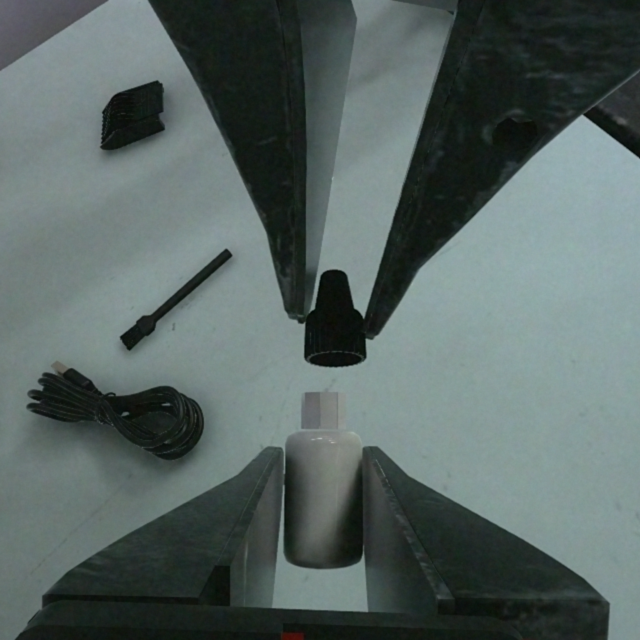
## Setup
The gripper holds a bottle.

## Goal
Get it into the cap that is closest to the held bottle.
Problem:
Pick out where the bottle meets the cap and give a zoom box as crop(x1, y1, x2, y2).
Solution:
crop(210, 300, 490, 580)
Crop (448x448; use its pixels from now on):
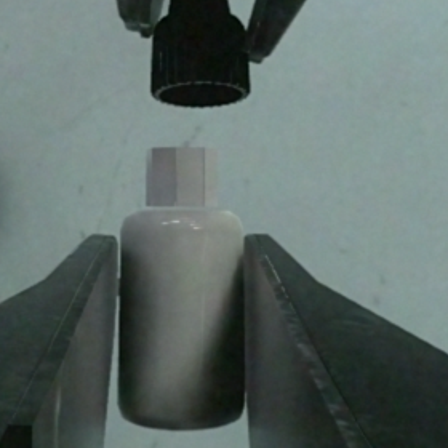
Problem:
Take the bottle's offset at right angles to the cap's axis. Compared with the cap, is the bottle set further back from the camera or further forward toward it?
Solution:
Further back
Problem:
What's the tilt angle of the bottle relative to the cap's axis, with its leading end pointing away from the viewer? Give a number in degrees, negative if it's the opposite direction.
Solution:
-8
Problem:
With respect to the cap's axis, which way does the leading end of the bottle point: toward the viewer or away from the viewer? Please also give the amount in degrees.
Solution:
8° toward
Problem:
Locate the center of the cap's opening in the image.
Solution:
[200, 95]
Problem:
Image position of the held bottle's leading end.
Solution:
[181, 149]
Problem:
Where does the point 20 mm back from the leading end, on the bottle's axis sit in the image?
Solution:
[181, 274]
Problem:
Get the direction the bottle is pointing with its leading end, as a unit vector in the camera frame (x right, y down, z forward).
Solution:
[0.00, -0.98, 0.21]
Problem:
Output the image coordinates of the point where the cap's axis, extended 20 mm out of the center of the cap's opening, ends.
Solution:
[202, 223]
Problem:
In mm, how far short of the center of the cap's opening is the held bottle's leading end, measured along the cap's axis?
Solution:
7 mm
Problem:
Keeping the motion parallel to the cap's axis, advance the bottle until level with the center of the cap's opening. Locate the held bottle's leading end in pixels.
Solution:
[181, 111]
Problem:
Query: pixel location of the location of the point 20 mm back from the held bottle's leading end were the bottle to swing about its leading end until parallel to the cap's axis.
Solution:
[183, 274]
